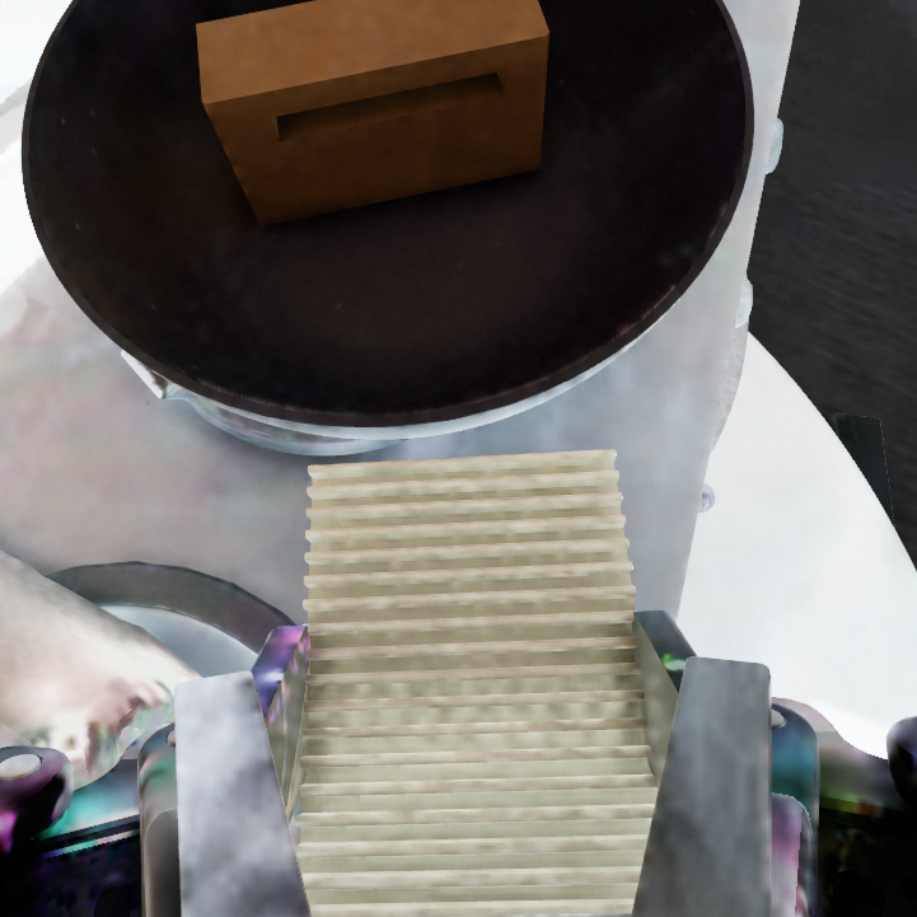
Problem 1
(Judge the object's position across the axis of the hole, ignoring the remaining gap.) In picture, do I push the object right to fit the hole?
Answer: Yes
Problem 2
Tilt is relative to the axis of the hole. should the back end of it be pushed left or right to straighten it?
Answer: right
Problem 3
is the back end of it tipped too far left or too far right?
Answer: left
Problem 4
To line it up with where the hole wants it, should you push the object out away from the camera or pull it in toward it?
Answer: Push out
